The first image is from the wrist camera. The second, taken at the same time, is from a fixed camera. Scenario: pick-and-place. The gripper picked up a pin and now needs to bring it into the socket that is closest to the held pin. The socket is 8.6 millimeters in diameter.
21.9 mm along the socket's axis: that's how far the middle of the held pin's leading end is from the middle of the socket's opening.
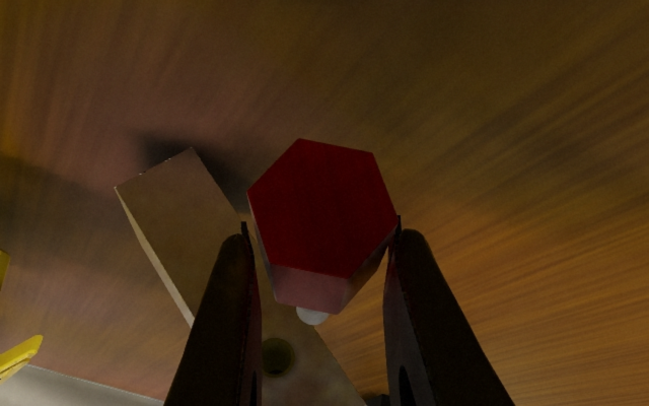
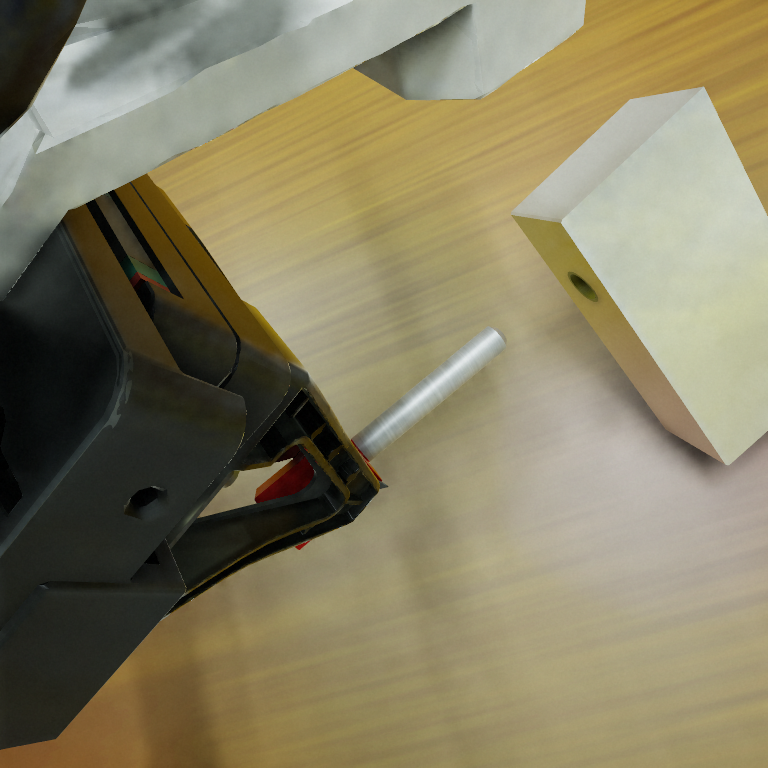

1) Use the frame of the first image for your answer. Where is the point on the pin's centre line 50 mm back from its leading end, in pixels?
[317, 257]
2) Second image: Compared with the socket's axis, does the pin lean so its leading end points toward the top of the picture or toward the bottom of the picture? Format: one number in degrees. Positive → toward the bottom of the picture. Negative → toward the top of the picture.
3.2
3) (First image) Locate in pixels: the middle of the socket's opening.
[274, 357]
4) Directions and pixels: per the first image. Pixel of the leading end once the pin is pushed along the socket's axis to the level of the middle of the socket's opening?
[310, 335]
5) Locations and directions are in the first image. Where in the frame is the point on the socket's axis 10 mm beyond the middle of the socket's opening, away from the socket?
[273, 347]
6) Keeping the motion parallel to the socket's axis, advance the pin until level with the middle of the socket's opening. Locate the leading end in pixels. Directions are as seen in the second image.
[559, 279]
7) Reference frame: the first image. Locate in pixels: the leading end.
[313, 308]
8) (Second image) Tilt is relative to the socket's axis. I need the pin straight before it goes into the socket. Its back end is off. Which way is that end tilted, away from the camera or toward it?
Toward the camera.
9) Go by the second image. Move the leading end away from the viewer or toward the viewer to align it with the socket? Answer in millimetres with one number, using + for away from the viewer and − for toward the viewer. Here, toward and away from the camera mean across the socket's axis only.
-9.6
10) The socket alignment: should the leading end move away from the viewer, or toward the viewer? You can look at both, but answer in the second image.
Toward
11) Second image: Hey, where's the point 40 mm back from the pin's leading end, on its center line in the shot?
[387, 427]
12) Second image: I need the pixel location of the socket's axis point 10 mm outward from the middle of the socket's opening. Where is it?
[553, 313]
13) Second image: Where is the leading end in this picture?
[500, 334]
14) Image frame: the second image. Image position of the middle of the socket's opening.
[582, 286]
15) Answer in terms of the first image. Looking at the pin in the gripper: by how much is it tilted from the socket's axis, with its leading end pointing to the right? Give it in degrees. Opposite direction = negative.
0.8
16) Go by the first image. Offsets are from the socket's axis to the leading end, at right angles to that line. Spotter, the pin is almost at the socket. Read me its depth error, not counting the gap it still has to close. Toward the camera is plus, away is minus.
-6.0 mm
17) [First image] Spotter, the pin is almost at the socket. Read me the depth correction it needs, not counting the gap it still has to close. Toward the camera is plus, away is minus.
+6.0 mm
